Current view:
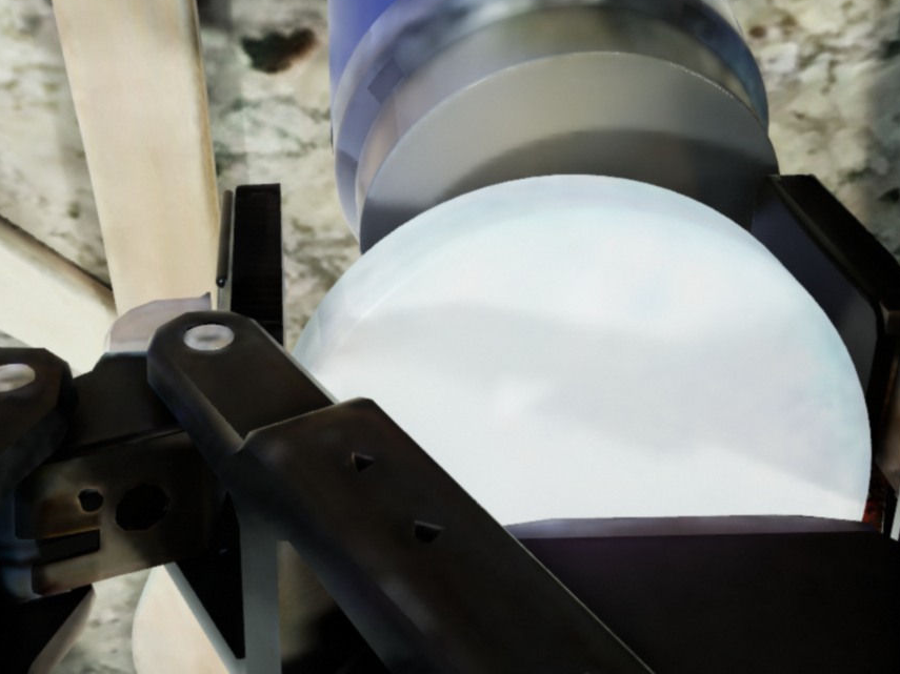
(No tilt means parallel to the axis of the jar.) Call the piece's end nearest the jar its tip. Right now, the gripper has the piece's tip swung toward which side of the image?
Left

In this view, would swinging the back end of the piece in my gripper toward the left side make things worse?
No

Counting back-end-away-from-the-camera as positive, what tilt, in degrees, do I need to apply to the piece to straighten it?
20 degrees

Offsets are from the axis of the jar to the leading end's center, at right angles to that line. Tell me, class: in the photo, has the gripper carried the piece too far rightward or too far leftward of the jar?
It has carried it too far leftward.
